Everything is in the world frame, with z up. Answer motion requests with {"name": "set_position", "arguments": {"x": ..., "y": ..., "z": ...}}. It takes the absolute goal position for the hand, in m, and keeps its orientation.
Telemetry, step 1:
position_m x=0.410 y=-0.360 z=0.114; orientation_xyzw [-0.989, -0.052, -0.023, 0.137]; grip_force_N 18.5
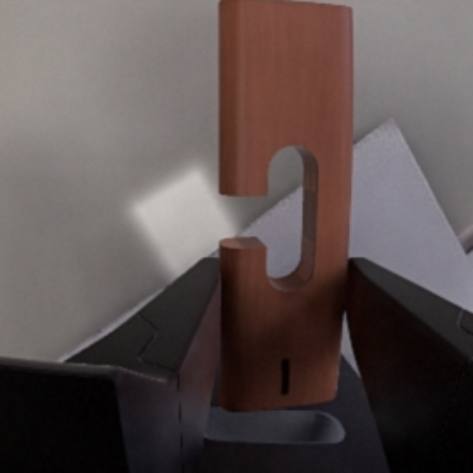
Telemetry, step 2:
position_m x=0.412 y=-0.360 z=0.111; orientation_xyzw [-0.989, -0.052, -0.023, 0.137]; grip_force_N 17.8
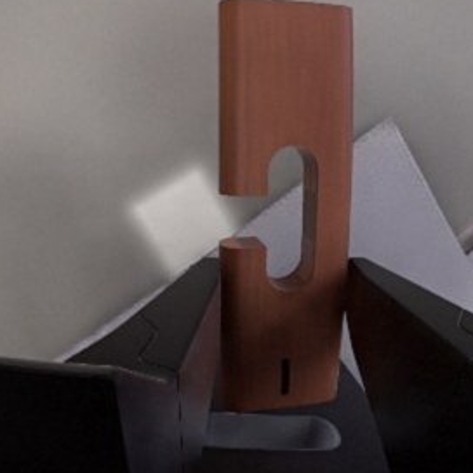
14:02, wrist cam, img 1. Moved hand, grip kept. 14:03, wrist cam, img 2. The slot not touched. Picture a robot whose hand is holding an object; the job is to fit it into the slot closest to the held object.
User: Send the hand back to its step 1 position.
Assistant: {"name": "set_position", "arguments": {"x": 0.410, "y": -0.360, "z": 0.114}}
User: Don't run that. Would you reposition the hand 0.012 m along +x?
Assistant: {"name": "set_position", "arguments": {"x": 0.424, "y": -0.360, "z": 0.111}}
